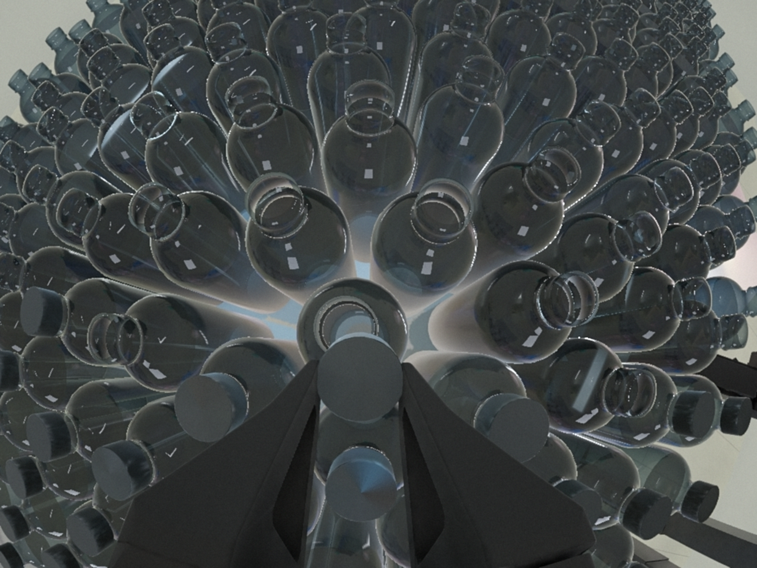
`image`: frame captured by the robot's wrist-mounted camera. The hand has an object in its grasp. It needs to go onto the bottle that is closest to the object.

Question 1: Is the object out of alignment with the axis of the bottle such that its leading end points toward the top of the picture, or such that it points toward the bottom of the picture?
Up
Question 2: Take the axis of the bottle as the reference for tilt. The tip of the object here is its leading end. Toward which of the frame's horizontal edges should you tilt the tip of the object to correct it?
Toward the bottom edge
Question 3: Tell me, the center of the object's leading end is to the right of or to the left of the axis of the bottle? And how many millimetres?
5.8 mm right
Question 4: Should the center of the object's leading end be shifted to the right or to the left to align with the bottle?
Left
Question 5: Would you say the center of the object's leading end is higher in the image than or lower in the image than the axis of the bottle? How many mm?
16.0 mm lower
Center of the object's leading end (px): (360, 370)
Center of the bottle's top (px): (345, 327)
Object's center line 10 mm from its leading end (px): (360, 376)
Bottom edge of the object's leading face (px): (360, 407)
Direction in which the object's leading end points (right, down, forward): [-0.05, 0.06, 1.00]
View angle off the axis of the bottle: 5°
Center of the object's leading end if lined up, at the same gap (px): (344, 326)
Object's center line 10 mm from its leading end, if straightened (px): (359, 372)
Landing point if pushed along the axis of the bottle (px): (360, 369)
